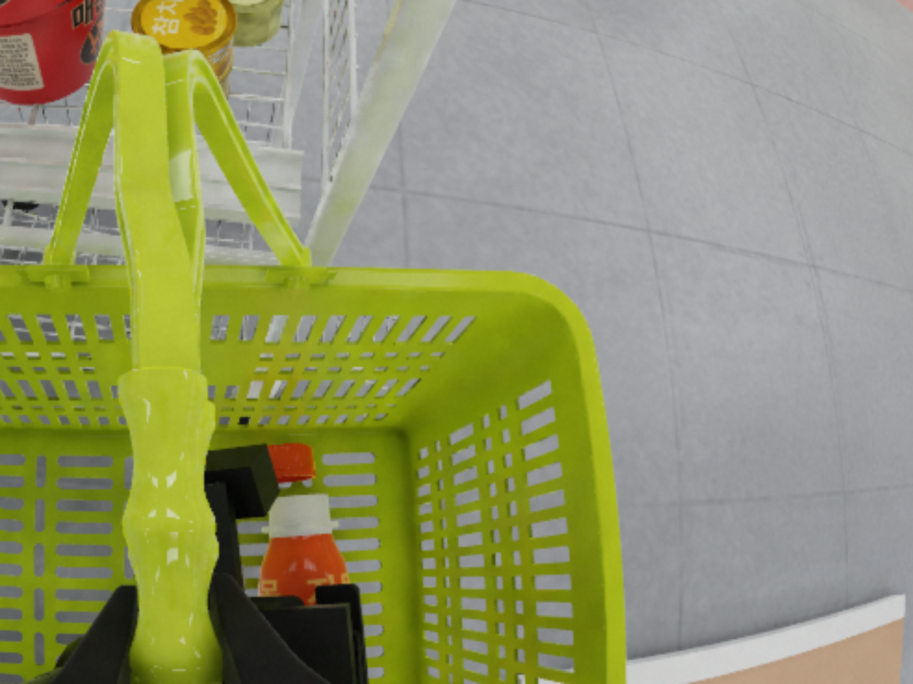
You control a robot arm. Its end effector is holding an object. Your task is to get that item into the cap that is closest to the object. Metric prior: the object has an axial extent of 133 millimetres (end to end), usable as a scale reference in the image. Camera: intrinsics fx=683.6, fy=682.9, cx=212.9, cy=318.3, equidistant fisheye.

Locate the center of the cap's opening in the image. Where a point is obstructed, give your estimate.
(281, 480)
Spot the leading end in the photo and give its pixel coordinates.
(297, 497)
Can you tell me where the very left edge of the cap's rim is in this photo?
(250, 482)
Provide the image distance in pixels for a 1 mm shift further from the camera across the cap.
0.2
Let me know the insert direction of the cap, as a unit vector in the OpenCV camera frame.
[-0.07, -0.94, 0.34]
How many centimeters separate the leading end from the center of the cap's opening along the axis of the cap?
1.09 cm
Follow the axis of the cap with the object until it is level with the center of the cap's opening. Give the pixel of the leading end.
(296, 478)
